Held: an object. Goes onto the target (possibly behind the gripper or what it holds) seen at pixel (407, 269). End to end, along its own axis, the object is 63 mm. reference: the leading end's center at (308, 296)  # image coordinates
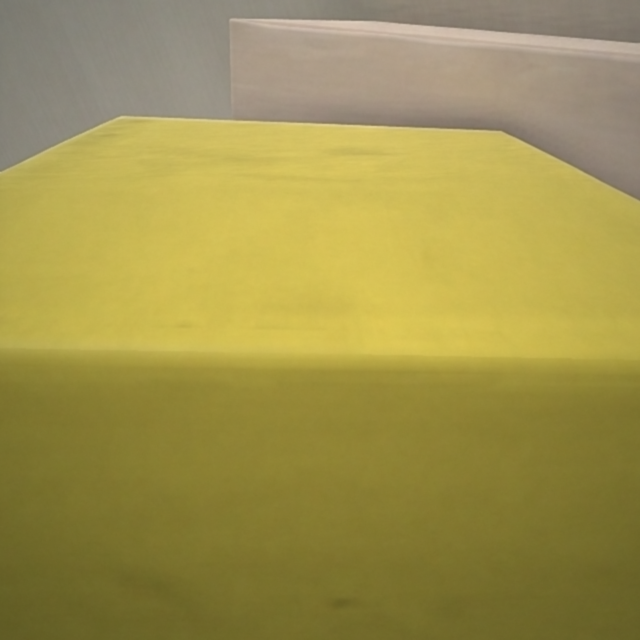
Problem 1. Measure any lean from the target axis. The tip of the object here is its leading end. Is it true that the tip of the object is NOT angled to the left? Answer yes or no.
no
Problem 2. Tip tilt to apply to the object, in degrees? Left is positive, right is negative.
-26°
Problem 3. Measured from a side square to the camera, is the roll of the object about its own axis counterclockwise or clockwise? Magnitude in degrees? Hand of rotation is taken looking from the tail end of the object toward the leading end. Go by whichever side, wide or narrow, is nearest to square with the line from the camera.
3° clockwise
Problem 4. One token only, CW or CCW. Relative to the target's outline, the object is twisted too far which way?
CCW
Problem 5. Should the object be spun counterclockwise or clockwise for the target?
Clockwise
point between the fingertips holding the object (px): (310, 407)
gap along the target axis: 16.9 mm
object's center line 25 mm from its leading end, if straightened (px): (232, 370)
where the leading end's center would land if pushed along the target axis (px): (343, 262)
